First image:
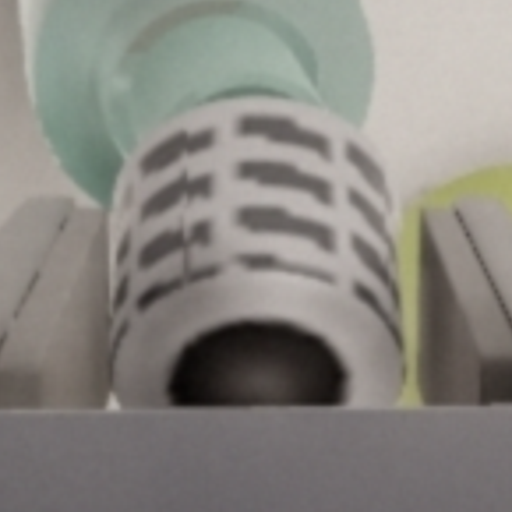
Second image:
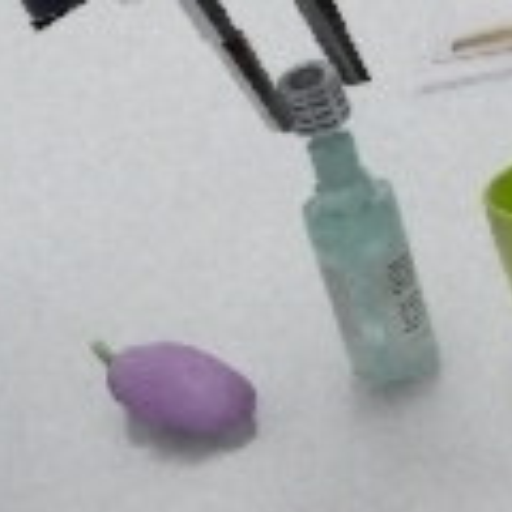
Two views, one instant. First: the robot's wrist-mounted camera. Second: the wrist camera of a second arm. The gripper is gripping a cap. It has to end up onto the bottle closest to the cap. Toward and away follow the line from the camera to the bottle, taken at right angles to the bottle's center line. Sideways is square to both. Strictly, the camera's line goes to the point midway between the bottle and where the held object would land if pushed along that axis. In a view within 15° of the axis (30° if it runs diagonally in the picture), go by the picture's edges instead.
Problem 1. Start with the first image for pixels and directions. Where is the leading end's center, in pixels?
(257, 213)
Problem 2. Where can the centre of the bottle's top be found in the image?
(246, 166)
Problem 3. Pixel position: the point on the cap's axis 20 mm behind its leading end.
(258, 358)
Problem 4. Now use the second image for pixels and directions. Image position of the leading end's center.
(320, 116)
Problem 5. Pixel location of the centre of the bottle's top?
(329, 139)
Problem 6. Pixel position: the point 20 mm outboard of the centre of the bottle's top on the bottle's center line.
(316, 99)
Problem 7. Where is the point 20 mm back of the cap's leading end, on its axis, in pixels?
(307, 83)
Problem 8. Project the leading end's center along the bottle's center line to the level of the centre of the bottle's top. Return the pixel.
(327, 140)
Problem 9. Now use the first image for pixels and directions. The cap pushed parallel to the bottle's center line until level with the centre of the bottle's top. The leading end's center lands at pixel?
(238, 169)
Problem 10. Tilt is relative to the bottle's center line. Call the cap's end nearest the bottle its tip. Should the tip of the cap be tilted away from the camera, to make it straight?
Yes
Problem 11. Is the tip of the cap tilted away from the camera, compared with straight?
No
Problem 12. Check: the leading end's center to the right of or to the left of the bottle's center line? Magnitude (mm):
Left, 0.9 mm
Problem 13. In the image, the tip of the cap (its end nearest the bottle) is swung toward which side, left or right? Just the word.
right
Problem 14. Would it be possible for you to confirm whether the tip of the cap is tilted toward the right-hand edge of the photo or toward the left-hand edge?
It is tilted toward the right-hand edge.
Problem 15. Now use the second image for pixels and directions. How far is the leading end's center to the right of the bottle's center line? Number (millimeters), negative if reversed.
-0.7
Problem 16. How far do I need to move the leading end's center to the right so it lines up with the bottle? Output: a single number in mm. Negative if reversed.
0.7
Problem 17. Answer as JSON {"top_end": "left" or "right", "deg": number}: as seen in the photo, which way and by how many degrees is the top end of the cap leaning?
{"top_end": "left", "deg": 3}
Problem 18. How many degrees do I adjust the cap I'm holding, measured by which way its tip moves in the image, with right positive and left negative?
-3°
